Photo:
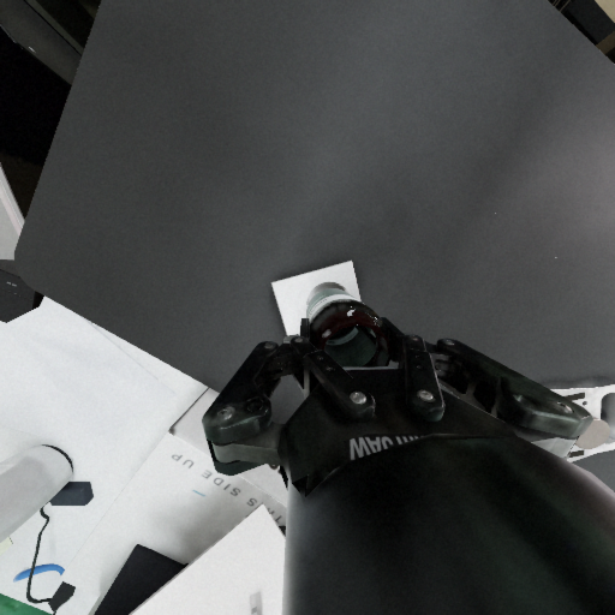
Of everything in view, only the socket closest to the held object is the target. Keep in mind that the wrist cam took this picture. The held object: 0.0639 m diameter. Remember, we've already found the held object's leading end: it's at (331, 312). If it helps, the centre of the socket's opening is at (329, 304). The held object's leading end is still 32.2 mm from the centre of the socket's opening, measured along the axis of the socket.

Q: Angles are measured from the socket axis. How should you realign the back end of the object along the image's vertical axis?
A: Tilt it up
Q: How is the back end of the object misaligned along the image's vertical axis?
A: Tilted down
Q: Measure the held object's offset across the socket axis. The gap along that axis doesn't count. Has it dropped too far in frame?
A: Yes
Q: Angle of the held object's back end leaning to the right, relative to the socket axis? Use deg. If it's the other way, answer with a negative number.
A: 1.0
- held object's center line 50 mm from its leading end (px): (338, 325)
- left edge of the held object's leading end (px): (307, 312)
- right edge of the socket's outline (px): (351, 304)
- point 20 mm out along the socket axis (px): (330, 306)
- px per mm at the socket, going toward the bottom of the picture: 0.7
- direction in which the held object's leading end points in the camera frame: [-0.01, -0.23, 0.97]
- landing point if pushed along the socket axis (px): (328, 308)
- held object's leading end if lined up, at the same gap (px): (332, 308)
